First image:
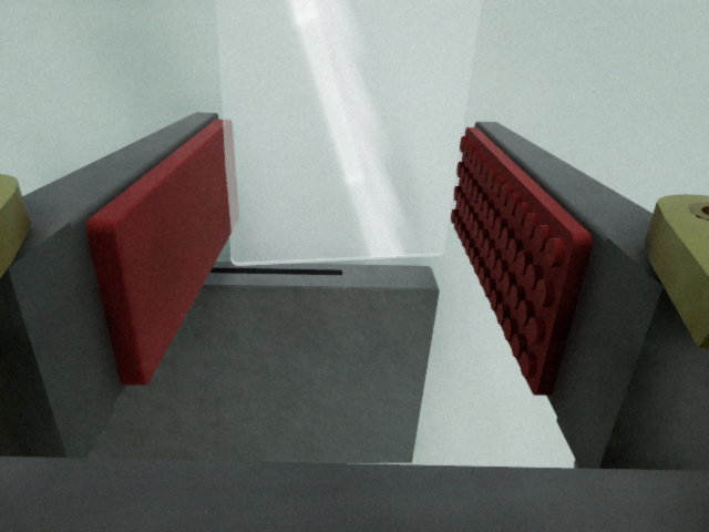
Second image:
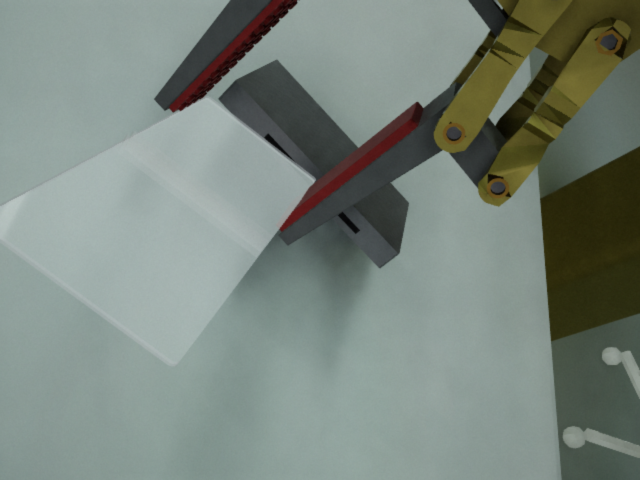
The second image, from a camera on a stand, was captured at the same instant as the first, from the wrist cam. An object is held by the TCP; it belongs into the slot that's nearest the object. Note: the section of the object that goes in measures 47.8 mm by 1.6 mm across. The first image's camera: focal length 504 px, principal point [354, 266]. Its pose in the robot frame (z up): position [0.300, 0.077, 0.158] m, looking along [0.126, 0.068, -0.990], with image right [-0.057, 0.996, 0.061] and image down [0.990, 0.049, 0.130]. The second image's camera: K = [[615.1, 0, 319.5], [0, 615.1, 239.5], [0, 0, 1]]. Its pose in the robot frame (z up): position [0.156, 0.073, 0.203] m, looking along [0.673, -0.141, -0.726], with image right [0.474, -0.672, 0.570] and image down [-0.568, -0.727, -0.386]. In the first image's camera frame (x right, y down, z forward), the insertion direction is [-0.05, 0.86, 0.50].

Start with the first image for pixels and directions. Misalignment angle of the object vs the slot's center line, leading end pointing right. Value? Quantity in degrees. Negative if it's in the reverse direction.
-1

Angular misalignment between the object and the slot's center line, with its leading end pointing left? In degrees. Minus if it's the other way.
1

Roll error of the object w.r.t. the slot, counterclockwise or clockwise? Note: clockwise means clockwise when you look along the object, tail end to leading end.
Counterclockwise

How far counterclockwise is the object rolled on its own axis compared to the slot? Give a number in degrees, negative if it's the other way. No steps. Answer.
10

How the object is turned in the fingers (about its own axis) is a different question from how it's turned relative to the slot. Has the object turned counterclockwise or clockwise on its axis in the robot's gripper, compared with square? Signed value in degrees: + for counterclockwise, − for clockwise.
13

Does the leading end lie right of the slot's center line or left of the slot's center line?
Right

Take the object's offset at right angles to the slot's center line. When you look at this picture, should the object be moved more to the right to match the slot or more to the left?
left

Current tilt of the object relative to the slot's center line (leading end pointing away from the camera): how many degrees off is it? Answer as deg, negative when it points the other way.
-3

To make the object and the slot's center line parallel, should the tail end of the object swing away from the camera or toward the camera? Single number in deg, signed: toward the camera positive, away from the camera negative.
3

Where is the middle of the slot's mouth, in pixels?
[231, 270]

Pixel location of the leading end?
[342, 259]

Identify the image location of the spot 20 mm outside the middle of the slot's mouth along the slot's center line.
[223, 184]

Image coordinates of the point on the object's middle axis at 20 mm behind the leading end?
[347, 170]

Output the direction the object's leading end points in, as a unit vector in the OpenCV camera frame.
[-0.06, 0.89, 0.45]

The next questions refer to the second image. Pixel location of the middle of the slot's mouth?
[312, 184]

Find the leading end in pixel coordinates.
[261, 139]

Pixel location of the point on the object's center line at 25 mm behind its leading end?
[236, 160]

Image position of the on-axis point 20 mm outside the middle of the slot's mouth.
[300, 203]

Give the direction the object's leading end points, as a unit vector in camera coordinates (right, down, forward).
[0.24, -0.42, 0.88]

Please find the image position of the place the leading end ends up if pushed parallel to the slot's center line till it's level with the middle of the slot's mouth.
[264, 137]

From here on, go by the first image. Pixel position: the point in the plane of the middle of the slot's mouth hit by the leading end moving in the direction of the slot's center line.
[342, 270]

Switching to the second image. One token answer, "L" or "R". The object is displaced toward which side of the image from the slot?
L

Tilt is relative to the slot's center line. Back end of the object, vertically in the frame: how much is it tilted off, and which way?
2°, down

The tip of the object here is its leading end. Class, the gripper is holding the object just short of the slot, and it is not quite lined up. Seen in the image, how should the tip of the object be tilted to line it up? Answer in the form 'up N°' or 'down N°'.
down 2°
